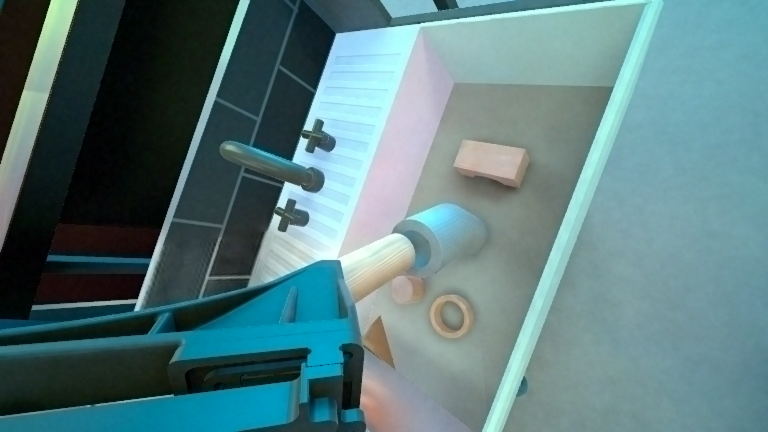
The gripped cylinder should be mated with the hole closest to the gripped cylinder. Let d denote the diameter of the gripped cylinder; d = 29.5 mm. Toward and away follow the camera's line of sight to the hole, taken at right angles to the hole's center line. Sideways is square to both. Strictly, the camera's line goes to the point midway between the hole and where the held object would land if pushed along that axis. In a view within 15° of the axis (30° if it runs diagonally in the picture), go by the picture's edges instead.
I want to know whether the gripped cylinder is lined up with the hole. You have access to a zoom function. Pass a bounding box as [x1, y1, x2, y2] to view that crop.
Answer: [320, 170, 480, 330]
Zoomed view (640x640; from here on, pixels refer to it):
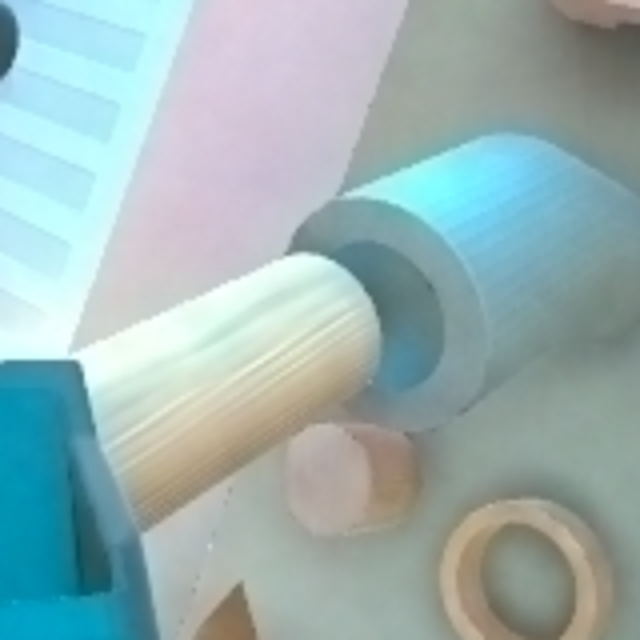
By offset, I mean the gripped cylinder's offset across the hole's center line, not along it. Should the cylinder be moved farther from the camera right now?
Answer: No
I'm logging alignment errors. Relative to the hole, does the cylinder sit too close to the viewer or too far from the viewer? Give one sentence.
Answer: It sits too far from the viewer.
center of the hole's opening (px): [377, 316]
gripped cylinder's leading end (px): [317, 326]
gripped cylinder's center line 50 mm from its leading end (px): [140, 423]
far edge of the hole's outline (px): [327, 343]
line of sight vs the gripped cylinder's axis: 41 degrees
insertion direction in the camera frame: [0.64, -0.24, 0.73]
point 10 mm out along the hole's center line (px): [347, 333]
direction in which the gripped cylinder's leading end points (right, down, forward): [0.61, -0.22, 0.76]
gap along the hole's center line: 6.6 mm
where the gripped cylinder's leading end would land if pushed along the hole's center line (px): [337, 315]
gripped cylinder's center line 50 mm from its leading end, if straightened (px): [132, 426]
